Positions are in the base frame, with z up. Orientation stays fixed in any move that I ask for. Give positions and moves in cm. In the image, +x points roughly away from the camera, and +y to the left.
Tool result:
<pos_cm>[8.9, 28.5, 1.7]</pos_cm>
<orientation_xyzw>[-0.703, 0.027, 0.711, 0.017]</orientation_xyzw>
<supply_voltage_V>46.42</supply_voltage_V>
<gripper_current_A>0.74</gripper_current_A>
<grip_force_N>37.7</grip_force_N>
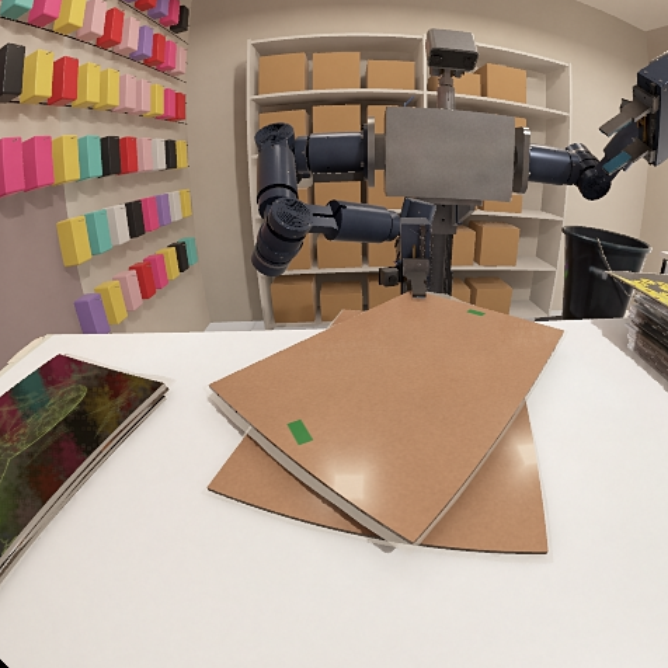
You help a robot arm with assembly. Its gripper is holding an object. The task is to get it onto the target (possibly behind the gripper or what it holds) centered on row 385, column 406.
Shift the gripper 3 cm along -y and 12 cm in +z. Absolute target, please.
[8.9, 25.5, 13.7]
